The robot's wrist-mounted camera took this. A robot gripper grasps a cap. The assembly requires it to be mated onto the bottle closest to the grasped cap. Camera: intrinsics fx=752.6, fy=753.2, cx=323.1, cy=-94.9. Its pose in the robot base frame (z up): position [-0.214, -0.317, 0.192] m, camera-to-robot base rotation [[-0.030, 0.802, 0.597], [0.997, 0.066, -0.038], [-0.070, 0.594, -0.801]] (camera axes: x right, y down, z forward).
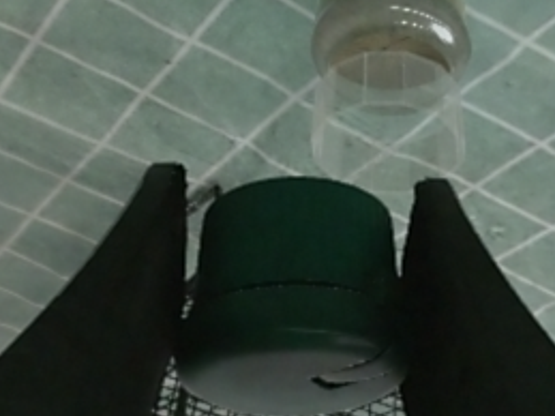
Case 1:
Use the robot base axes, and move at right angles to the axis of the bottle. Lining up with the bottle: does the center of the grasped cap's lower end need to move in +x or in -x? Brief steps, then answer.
Move right ≈ 16.2 mm, along [-0.02, 1.00, 0.00]
Move away from the camera ≈ 7.1 mm, along [1.00, 0.02, 0.00]
x: 16.2 × -0.02 + 7.1 × 1.0 = 6.8 mm
Final answer: +x
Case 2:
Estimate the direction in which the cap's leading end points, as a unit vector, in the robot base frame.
[-0.07, -0.08, -0.99]
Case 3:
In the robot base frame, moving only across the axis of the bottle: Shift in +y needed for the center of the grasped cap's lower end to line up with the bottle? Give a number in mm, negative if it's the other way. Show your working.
Move right ≈ 16.2 mm, along [-0.02, 1.00, 0.00]
Move away from the camera ≈ 7.1 mm, along [1.00, 0.02, 0.00]
y: 16.2 × 1.0 + 7.1 × 0.02 = 16.3 mm
Final answer: 16.3
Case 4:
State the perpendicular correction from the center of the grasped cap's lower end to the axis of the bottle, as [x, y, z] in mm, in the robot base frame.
[6.8, 16.3, 0.0]
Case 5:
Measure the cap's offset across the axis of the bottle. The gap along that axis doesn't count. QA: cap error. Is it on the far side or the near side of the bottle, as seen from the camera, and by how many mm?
Near side, 7.1 mm
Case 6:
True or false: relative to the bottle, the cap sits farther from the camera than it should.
False
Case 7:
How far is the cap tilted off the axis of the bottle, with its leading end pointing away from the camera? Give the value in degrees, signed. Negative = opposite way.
-4
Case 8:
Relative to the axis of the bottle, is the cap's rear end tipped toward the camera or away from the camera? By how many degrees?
away, 4°
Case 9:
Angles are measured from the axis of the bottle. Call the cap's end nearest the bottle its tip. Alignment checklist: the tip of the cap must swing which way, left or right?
right
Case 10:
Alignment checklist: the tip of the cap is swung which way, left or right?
left
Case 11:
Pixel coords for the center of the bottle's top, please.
[388, 151]
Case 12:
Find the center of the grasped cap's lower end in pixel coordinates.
[297, 225]
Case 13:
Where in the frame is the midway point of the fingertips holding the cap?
[295, 221]
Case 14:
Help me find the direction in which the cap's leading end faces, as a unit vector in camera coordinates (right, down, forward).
[-0.01, -0.65, 0.76]
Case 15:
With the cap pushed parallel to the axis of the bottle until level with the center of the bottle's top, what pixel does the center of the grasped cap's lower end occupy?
[308, 123]
